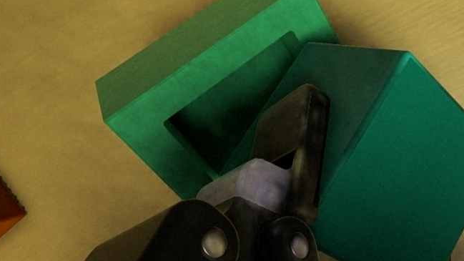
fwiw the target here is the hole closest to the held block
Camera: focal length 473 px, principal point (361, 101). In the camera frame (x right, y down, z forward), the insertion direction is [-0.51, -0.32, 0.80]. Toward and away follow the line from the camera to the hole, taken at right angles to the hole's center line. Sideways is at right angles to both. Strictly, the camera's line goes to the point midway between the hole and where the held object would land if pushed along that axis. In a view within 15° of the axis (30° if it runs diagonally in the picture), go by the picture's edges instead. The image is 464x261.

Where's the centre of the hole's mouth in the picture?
(270, 129)
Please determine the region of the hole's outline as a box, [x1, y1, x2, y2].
[161, 29, 355, 221]
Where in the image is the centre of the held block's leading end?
(318, 145)
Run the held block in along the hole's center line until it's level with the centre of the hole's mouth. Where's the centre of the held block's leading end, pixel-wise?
(296, 126)
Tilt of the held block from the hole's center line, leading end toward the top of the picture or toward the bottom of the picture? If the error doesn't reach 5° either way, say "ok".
Down
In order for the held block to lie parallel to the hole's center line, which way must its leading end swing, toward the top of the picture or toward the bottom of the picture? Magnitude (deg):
10° up
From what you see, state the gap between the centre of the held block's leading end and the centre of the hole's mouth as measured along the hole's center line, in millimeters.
18.3
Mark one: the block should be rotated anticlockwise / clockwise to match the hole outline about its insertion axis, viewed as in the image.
clockwise
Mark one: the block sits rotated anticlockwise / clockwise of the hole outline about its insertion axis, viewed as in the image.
anticlockwise
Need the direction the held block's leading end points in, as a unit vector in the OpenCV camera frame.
[-0.59, -0.15, 0.79]
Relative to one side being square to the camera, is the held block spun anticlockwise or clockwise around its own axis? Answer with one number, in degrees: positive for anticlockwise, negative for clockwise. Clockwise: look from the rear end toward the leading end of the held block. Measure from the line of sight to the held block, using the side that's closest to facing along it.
-10
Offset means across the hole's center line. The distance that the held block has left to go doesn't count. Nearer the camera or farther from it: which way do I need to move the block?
Nearer the camera.
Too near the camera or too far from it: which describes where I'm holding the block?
Too far from it.
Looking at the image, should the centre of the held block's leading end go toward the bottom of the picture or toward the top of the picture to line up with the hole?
Down
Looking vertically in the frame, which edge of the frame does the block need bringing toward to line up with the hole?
The bottom edge
